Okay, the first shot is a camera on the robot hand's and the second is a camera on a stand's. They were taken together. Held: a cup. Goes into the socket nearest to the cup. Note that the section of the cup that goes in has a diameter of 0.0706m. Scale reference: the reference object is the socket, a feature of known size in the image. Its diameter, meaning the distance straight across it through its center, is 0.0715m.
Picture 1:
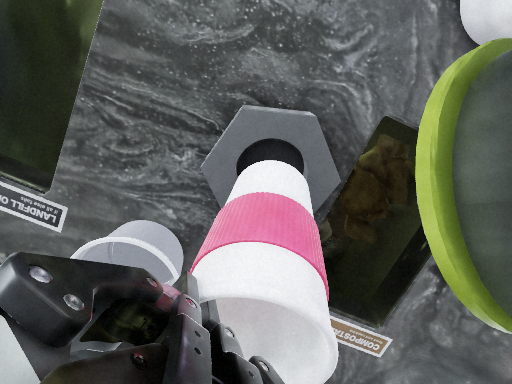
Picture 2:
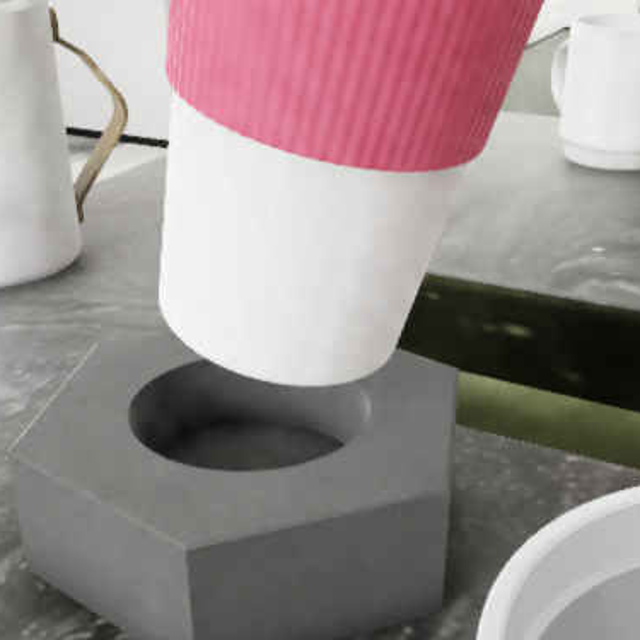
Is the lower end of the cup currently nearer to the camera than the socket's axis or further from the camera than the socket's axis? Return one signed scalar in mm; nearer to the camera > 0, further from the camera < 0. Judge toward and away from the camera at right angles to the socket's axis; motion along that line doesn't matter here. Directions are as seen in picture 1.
-9.1

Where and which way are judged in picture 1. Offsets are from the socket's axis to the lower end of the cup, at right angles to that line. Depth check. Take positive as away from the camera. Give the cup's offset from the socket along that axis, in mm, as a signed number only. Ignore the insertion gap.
+9.1

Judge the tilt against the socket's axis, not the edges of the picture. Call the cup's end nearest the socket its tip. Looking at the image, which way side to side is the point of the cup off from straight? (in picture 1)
Right

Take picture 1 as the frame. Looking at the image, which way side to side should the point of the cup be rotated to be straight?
Left

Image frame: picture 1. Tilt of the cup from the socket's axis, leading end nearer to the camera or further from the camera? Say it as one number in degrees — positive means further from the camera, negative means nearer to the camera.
-12

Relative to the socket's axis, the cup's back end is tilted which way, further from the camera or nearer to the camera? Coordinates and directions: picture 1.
Further
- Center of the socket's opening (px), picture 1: (271, 174)
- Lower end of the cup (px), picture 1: (271, 192)
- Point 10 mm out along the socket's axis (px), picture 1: (271, 177)
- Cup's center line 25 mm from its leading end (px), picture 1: (269, 208)
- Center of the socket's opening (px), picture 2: (249, 406)
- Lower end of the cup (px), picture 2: (278, 317)
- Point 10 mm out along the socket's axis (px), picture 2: (248, 376)
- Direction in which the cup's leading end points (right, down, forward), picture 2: [-0.22, 0.78, 0.58]
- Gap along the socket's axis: 29.1 mm
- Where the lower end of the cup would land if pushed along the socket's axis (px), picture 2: (280, 407)
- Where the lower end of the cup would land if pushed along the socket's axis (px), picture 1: (270, 183)
